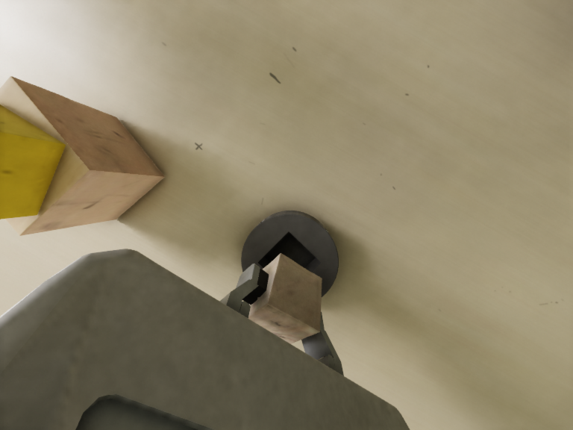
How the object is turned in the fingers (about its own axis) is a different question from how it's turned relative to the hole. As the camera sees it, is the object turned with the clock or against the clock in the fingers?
against
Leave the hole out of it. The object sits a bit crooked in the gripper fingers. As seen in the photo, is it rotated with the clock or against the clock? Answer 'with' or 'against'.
against
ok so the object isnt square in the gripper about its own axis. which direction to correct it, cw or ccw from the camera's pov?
cw
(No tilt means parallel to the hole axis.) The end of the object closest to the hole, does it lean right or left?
It leans right.
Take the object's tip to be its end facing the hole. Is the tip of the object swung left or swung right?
It's swung right.
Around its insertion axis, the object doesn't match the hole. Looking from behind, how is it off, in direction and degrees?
Counter-clockwise by 5°
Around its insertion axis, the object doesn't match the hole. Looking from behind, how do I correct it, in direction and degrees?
Clockwise by 5°
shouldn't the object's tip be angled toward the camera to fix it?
no
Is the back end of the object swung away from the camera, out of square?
Yes
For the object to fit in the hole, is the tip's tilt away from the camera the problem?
No
